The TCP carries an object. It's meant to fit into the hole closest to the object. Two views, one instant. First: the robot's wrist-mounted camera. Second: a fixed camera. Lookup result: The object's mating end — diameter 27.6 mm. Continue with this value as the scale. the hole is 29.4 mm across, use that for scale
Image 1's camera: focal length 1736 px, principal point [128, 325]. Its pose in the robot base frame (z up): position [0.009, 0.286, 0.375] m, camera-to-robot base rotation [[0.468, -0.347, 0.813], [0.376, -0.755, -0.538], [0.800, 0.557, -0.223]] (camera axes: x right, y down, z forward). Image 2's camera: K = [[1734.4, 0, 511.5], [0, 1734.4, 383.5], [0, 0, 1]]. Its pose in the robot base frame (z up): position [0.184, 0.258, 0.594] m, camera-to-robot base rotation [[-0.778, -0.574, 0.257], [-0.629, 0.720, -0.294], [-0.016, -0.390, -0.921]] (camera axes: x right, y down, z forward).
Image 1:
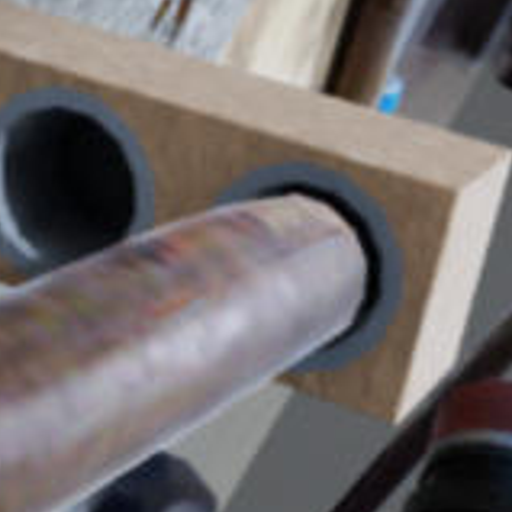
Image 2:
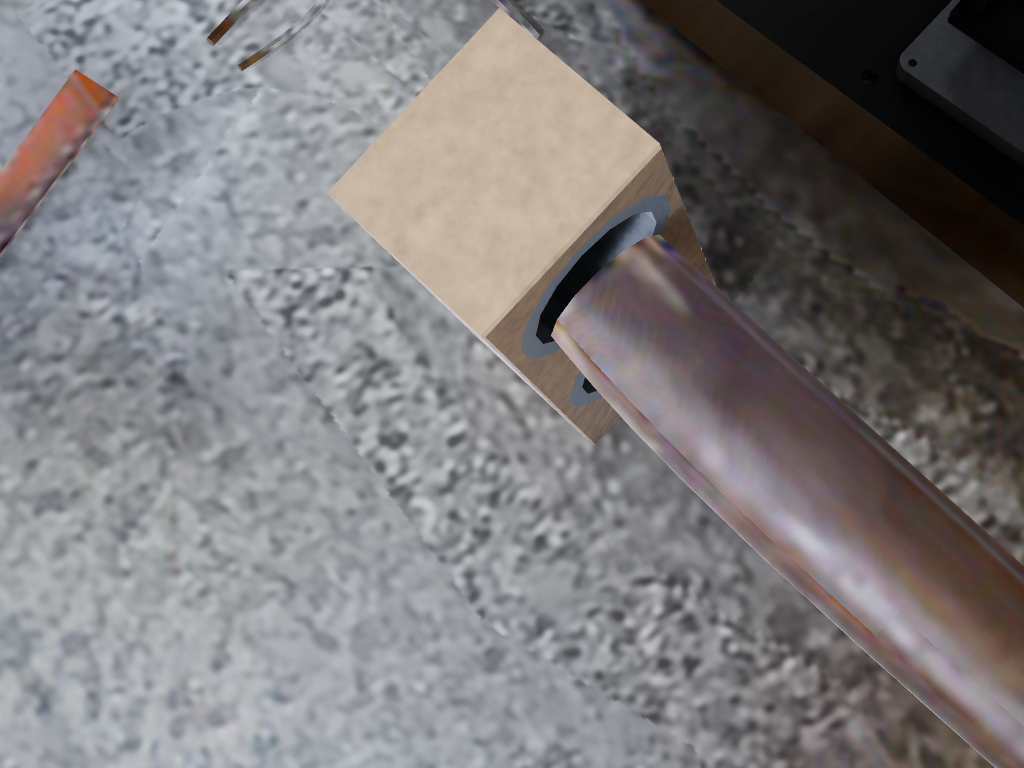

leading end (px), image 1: [293, 271]
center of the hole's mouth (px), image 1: [297, 268]
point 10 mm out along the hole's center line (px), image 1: [276, 282]
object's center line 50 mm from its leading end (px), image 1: [160, 334]
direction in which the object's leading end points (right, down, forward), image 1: [0.45, -0.20, 0.87]
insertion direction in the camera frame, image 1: [0.42, -0.26, 0.87]
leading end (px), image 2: [605, 287]
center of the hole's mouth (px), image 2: [596, 278]
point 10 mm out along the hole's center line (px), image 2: [639, 316]
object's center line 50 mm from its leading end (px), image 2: [817, 494]
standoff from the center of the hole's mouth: 2.3 mm
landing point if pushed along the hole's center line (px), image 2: [596, 279]
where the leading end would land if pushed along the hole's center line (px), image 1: [298, 267]

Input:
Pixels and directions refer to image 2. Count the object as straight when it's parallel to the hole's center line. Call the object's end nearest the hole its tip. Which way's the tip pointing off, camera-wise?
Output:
Toward the camera.

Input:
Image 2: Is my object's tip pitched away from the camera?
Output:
No.

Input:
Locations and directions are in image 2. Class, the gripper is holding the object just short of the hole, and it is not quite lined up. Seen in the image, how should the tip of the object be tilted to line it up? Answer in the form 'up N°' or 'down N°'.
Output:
down 3°
